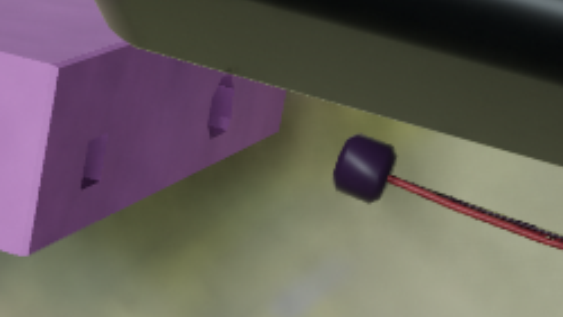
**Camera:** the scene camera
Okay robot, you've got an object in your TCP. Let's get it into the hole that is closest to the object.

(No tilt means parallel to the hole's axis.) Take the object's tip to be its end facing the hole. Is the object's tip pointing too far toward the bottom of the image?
No
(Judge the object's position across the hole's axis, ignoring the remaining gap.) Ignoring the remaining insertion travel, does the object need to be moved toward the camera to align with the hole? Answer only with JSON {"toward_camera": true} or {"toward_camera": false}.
{"toward_camera": false}
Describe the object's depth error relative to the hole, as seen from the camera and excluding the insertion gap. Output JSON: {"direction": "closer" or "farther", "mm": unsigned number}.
{"direction": "closer", "mm": 1}
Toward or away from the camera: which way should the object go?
Away from the camera
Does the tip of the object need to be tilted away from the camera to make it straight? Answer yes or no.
yes
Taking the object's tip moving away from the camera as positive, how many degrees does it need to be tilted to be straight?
9°
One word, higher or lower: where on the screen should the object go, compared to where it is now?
higher
